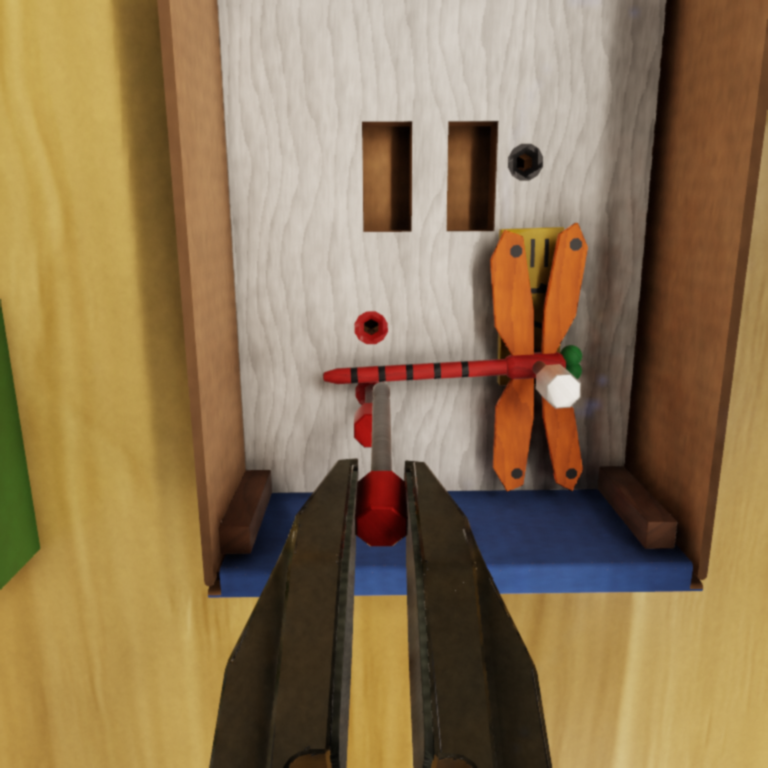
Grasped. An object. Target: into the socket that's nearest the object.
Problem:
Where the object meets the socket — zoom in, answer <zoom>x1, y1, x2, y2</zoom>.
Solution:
<zoom>260, 260, 460, 460</zoom>
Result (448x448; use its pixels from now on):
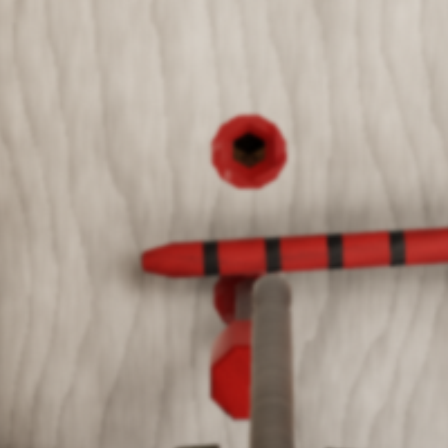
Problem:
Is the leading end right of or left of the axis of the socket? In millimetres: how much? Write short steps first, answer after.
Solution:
Leading end at [272, 278], socket at [249, 152]
Gap along the axis ≈ 45.9 mm
Pushed straight in, it lands at [267, 191]
Its miss has a component of 18.6 px right
Scale that way ≈ 7.47 px/mm
Offset = 18.6 / 7.47 = 2.5 mm
So: Right, 2.5 mm
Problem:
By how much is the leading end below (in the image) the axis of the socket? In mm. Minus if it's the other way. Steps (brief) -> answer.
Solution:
Leading end at [272, 278], socket at [249, 152]
Gap along the axis ≈ 45.9 mm
Pushed straight in, it lands at [267, 191]
Its miss has a component of 39.6 px down in the image
Scale that way ≈ 7.36 px/mm
Offset = 39.6 / 7.36 = 5.4 mm
So: 5.4
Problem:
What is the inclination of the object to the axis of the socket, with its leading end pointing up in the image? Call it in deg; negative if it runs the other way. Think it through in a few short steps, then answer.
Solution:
Leading end at [272, 278]
20 mm back along its center line: [272, 381]
If it were straight, that would be at [274, 333]
The difference has a component of 49.3 px down in the image
At about 10.25 px/mm, that's 49.3 / 10.25 = 4.8 mm
Its tail end leans asin(4.8 / 20) = 14° that way, so its leading end points up in the image
So: 14
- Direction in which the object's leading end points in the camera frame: [0.00, -0.48, 0.88]
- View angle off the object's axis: 29°
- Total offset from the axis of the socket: 5.9 mm
